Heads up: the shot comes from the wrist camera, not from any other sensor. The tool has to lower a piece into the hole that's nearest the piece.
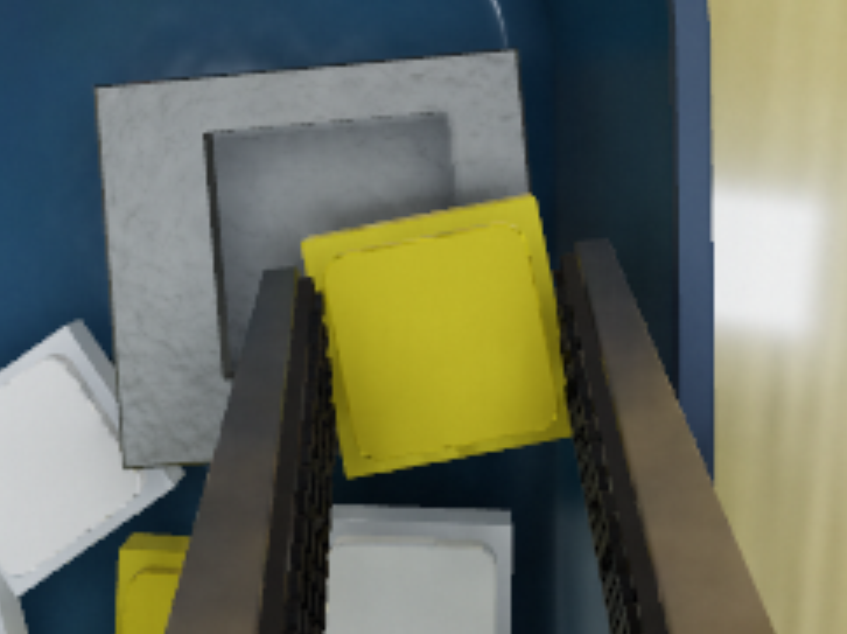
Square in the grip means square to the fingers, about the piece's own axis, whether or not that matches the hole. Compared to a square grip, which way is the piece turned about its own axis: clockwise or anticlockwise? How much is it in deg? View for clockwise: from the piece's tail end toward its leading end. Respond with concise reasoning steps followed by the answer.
Across its leading end, its midline runs from [328, 349] to [553, 306]
Square in the fingers, that would run from [327, 338] to [555, 317]
So it's rolled about 6° anticlockwise
Final answer: Anticlockwise, 6°
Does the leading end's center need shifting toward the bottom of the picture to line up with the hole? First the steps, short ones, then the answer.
Leading end at [440, 327], hole at [335, 245]
Gap along the axis ≈ 13.9 mm
Pushed straight in, it lands at [442, 315]
Its miss has a component of 69.8 px toward the bottom of the picture
Scale that way ≈ 6.87 px/mm
Offset = 69.8 / 6.87 = 10.2 mm
Final answer: No
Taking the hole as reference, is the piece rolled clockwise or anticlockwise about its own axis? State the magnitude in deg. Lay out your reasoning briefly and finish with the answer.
Across its leading end, its midline runs from [328, 349] to [553, 306]
Matched to the hole, that would run from [327, 337] to [555, 318]
So it's rolled about 6° anticlockwise
Final answer: Anticlockwise, 6°
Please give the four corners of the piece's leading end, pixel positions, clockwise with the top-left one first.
[307, 236], [530, 193], [576, 420], [350, 462]
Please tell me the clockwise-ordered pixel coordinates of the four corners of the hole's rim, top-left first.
[202, 132], [448, 110], [470, 360], [222, 380]
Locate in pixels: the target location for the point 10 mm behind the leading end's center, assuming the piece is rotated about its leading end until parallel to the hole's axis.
[440, 337]
